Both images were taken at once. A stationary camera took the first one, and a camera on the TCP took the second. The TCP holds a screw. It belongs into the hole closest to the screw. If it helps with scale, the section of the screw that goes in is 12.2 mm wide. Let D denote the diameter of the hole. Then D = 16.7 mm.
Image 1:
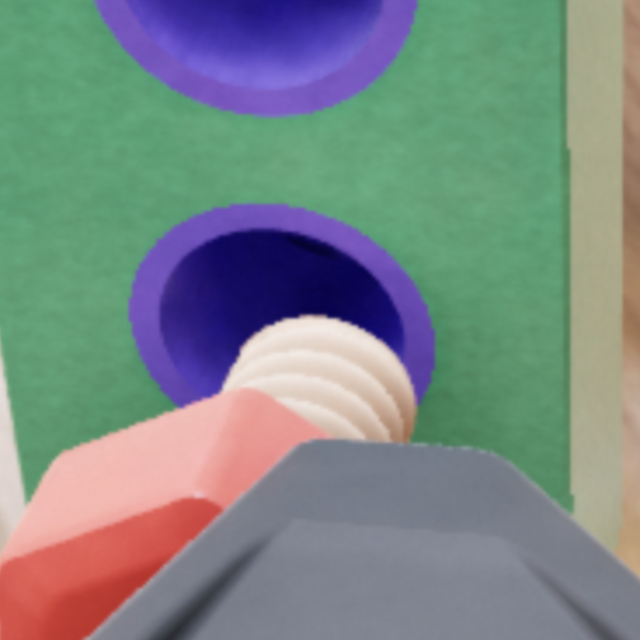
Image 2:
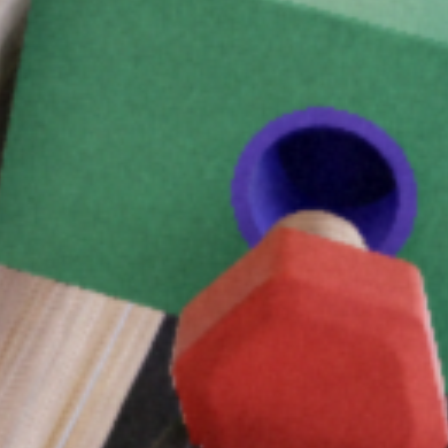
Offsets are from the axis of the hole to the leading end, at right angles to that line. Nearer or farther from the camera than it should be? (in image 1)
nearer

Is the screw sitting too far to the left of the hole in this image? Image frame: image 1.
No

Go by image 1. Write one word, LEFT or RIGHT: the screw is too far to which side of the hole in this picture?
RIGHT

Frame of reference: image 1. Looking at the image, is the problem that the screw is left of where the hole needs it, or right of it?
It's right of it.

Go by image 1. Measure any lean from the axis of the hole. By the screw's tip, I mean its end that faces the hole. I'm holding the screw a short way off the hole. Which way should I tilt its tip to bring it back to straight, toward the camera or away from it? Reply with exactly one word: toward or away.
toward

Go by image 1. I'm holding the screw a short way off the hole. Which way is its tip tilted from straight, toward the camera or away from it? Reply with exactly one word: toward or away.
away

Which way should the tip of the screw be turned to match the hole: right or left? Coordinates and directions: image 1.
Left

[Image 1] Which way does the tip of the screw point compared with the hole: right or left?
Right

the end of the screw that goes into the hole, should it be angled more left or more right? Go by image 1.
left
